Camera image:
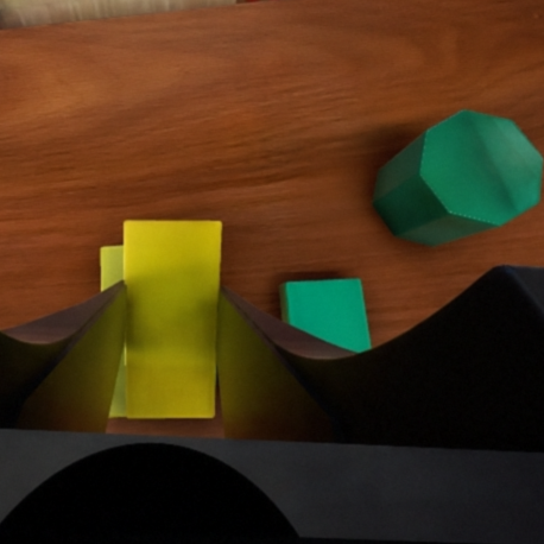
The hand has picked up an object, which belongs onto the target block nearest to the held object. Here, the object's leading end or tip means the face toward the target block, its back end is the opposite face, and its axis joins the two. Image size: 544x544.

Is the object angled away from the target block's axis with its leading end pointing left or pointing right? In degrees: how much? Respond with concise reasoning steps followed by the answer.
Leading end at (172, 322)
20 mm back along its center line: (172, 323)
If it were straight, that would be at (167, 323)
The difference has a component of 5.0 px right
At about 3.34 px/mm, that's 5.0 / 3.34 = 1.5 mm
Its back end leans asin(1.5 / 20) = 4° that way, so its leading end points left
=> 4° left
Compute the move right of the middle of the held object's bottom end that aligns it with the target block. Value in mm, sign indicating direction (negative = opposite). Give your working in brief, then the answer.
Leading end at (172, 322), target block at (140, 325)
Gap along the axis ≈ 7.3 mm
Pushed straight on, it lands at (173, 322)
Its miss has a component of 32.8 px right
Scale that way ≈ 2.75 px/mm
Offset = 32.8 / 2.75 = 11.9 mm
=> -11.9
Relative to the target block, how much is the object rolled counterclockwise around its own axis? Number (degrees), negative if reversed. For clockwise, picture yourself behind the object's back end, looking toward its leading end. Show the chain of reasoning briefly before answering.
Across its leading end, its midline runs from (171, 417) to (172, 237)
Matched to the target block, that would run from (176, 417) to (167, 237)
So it's rolled about 3° clockwise
=> -3
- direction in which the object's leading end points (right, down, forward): [-0.04, 0.25, 0.97]
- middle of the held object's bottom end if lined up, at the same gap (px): (137, 326)
